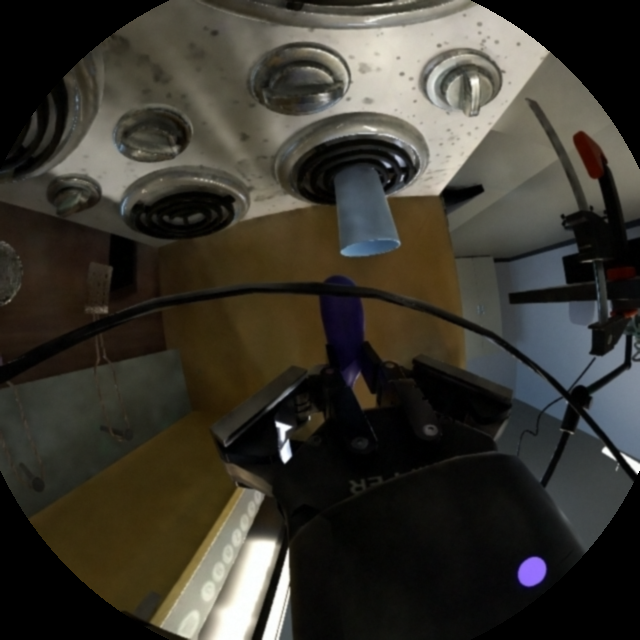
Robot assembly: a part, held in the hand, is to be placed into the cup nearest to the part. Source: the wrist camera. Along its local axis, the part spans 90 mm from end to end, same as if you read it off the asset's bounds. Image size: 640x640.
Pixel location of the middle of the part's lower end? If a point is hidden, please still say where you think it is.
(335, 276)
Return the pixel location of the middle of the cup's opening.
(370, 248)
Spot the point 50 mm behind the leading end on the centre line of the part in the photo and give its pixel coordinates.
(345, 340)
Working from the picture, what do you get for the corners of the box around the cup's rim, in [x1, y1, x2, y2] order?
[341, 240, 399, 255]
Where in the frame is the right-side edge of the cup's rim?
(399, 245)
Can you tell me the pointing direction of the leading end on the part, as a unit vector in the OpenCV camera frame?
[-0.13, -0.97, 0.22]
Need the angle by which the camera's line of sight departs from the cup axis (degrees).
76 degrees
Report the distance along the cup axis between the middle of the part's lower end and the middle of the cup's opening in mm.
19.0 mm
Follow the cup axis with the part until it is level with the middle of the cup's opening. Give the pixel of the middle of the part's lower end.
(332, 252)
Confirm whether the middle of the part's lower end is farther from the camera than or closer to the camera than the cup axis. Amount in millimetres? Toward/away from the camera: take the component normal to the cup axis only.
Hard to tell from this view: somewhere between 14.0 mm closer and 0.0 mm. I'd look again from closer, or from another side.
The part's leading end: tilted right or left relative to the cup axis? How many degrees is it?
left, 2 degrees
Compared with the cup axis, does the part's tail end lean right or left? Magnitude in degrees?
right, 2 degrees
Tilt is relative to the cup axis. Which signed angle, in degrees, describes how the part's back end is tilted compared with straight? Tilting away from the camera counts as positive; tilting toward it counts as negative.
-14°
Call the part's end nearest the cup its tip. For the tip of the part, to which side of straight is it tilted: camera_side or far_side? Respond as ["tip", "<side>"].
["tip", "far_side"]
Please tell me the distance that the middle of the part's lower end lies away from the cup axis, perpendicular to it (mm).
30.9 mm
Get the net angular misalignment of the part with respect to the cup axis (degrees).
14 degrees
